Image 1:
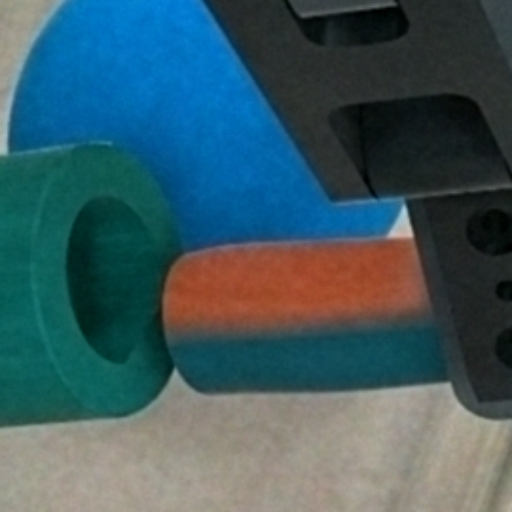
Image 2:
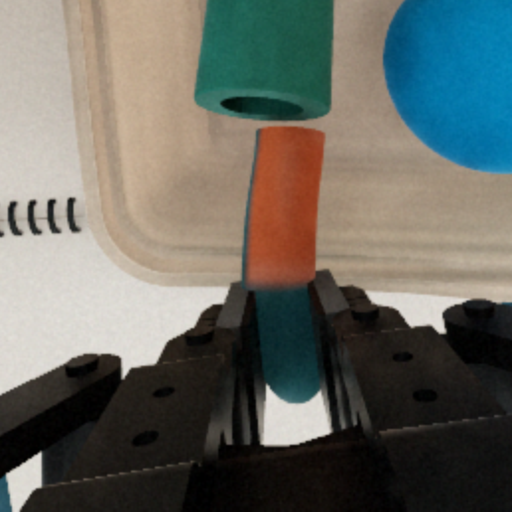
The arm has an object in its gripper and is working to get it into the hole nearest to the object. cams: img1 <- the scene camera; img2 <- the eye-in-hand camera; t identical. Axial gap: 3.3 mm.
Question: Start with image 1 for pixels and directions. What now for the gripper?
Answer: Move the object 6.6 mm up in the image and 13.6 mm towards the camera. Then slide it straight in.
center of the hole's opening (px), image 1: (114, 278)
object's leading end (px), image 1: (199, 322)
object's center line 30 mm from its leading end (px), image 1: (411, 302)
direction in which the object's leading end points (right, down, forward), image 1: [-0.89, 0.12, 0.45]
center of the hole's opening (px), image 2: (262, 107)
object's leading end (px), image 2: (290, 131)
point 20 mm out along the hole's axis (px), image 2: (255, 190)
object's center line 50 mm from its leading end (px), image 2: (281, 342)
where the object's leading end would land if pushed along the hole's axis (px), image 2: (291, 119)
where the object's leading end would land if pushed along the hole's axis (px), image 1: (178, 324)
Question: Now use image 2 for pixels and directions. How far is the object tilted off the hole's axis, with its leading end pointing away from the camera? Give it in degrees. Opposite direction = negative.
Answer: -1.3
